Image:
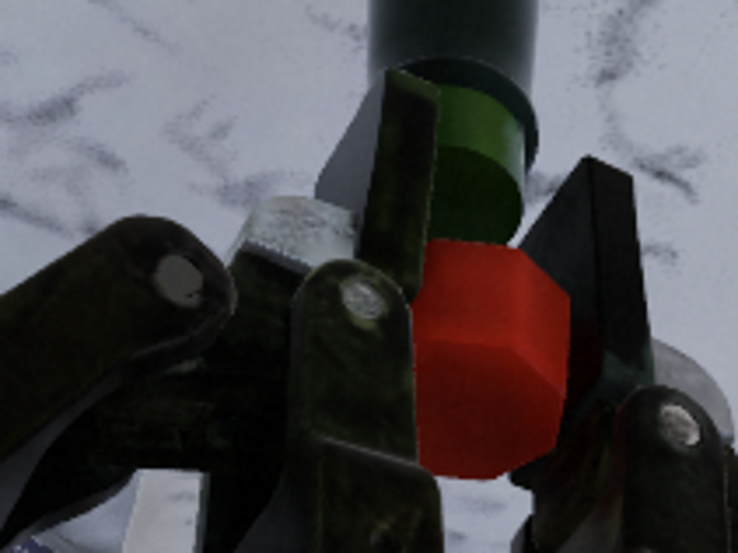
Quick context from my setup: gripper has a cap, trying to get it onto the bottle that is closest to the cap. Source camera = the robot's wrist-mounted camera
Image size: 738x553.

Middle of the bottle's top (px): (442, 208)
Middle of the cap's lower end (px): (464, 315)
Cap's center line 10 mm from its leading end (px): (461, 382)
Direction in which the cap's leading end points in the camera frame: [0.03, -0.53, 0.84]
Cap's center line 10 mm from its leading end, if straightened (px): (462, 383)
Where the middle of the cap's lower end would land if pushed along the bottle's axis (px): (467, 220)
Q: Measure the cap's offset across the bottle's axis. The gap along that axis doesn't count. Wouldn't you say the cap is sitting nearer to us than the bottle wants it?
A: No
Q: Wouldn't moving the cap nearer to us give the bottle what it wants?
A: Yes
